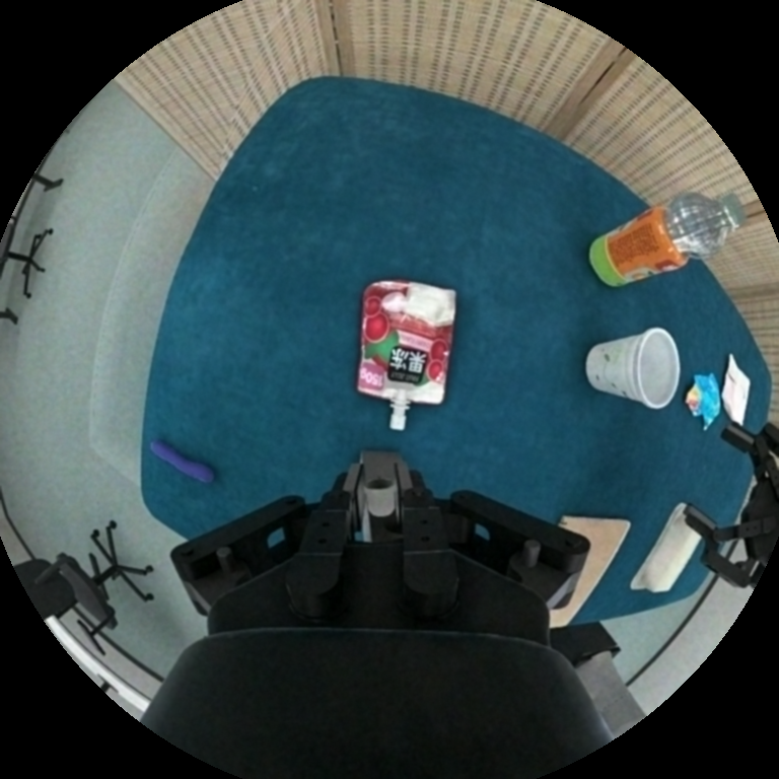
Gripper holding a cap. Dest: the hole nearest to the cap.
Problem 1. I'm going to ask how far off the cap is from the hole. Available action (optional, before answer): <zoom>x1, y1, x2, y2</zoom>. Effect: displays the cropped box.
<zoom>320, 440, 450, 570</zoom>
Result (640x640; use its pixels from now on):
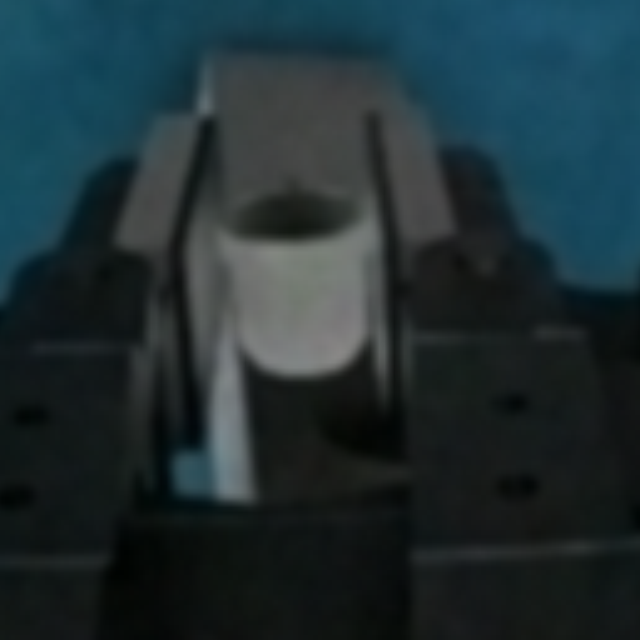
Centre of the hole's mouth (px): [400, 414]
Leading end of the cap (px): [305, 350]
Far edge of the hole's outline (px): [402, 369]
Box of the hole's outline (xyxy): [308, 368, 492, 466]
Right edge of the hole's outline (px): [494, 423]
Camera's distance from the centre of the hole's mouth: 16.1 cm
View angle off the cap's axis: 62.9°
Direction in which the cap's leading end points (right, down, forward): [0.06, 1.00, 0.05]
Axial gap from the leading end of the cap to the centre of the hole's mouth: 4.7 mm
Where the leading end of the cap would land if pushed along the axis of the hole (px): [301, 385]
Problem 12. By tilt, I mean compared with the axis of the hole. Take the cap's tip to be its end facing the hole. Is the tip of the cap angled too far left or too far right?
Too far right
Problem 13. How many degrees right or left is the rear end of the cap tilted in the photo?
8.7° left.
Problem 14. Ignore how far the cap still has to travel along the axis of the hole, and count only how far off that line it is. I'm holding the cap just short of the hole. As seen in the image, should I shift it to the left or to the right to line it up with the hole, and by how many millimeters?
To the right, 11.4 mm
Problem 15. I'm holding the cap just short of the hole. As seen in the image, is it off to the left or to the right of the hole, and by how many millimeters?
To the left, 11.4 mm
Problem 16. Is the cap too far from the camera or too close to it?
Too far from the camera, by 4.1 mm.
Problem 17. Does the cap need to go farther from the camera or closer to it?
Closer to the camera, by 4.1 mm.
